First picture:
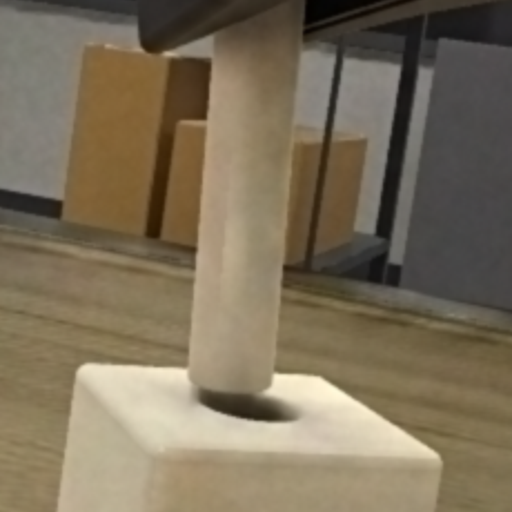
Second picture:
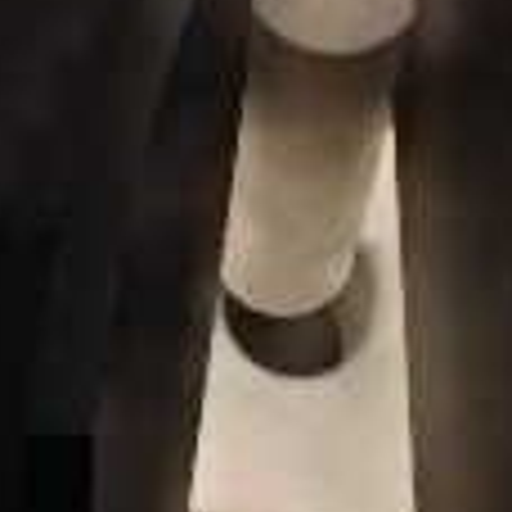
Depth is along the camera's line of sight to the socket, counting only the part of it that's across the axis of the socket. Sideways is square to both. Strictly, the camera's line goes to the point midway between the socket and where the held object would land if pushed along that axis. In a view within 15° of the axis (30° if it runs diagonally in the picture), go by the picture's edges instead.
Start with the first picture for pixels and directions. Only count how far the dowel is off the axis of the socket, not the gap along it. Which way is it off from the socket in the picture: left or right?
Left
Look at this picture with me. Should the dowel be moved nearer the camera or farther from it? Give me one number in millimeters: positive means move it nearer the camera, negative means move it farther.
+1.5 mm
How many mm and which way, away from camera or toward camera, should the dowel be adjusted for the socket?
1.5 mm toward the camera.
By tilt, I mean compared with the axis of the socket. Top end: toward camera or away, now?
toward
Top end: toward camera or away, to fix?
away
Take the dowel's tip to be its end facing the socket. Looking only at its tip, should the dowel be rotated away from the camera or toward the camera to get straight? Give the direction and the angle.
Toward the camera, 2.1°
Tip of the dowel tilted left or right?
Right
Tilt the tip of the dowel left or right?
Left
